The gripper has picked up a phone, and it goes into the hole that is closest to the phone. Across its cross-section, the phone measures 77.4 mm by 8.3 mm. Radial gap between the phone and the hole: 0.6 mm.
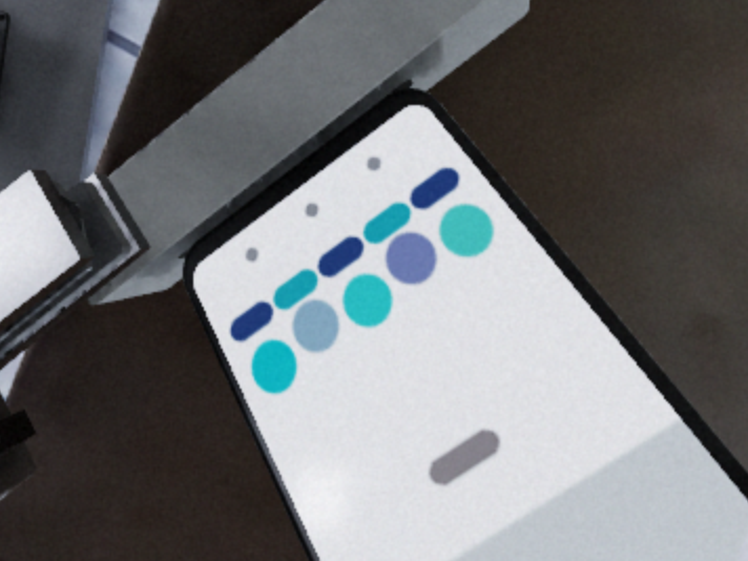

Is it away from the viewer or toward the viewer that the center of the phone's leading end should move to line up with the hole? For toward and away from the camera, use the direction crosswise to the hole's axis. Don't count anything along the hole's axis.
away

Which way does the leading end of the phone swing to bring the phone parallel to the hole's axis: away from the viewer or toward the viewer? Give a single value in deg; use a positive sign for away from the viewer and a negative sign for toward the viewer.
-13

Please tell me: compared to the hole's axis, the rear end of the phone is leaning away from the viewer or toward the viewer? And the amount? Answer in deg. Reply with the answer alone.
toward, 13 degrees

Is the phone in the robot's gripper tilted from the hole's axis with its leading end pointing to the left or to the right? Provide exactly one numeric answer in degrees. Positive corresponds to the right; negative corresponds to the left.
3

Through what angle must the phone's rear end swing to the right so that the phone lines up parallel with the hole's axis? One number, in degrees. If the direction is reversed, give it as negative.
3
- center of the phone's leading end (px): (294, 172)
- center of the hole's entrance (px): (293, 172)
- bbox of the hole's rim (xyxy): [177, 79, 412, 257]
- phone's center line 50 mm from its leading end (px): (409, 357)
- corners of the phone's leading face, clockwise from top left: (182, 249), (400, 82), (409, 93), (198, 253)
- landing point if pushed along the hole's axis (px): (288, 164)
